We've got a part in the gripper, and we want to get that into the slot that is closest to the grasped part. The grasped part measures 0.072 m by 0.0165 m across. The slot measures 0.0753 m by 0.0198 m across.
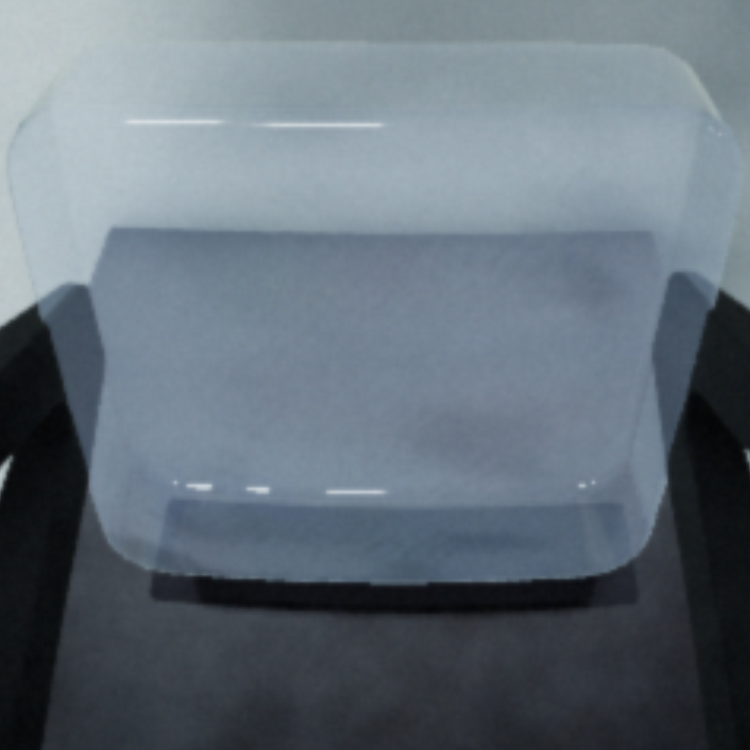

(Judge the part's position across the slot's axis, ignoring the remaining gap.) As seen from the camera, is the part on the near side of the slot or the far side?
near

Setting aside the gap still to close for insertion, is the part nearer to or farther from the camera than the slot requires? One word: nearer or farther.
nearer

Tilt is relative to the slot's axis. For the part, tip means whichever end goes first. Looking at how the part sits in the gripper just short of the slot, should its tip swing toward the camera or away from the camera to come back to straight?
Its tip should swing 6° away from the camera.

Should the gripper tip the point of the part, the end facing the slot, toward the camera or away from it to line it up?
Away from it

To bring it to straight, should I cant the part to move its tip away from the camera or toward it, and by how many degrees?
Tip away from the camera, 6°

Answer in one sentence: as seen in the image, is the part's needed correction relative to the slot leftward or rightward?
Its needed correction is rightward.
